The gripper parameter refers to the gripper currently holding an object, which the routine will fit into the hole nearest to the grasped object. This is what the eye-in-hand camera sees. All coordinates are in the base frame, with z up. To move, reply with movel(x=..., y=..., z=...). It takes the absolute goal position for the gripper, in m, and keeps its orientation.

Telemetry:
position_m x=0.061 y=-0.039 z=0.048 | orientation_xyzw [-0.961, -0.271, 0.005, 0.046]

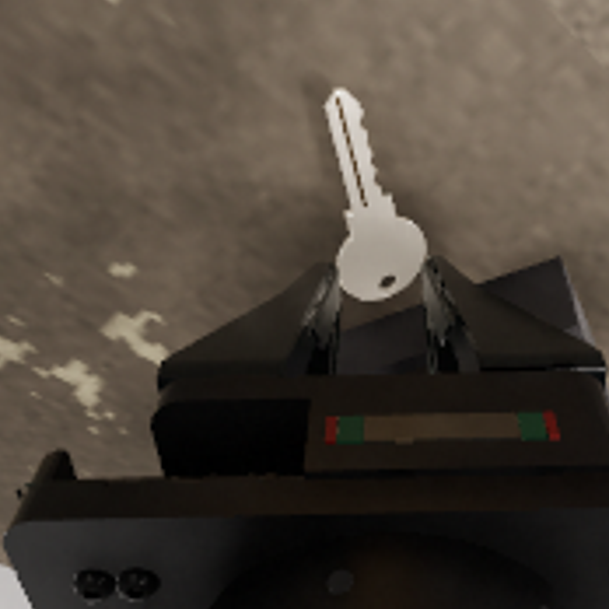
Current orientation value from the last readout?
[-0.961, -0.271, 0.005, 0.046]
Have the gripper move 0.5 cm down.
movel(x=0.061, y=-0.039, z=0.043)
